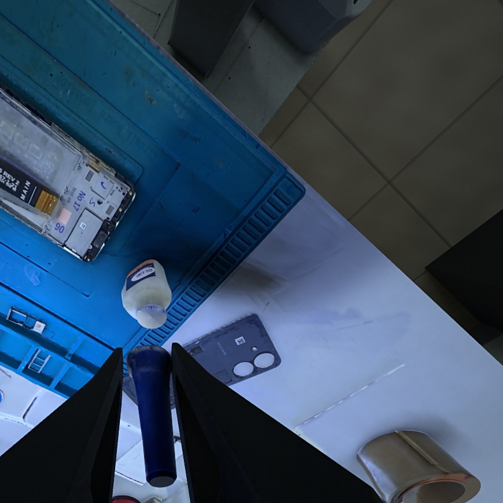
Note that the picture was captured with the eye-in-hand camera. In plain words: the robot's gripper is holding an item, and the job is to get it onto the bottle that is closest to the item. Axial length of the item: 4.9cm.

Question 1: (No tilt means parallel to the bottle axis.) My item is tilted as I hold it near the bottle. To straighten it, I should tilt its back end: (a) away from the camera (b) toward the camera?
b

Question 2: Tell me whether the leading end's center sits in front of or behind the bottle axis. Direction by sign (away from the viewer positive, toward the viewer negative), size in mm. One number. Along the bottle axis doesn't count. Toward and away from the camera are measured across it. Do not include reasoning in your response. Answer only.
10.4

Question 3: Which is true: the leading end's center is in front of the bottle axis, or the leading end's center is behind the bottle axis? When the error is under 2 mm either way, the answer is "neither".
behind
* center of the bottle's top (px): (151, 317)
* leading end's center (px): (148, 359)
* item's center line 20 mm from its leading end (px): (152, 396)
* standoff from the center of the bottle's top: 23.9 mm
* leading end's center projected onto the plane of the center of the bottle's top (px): (147, 332)
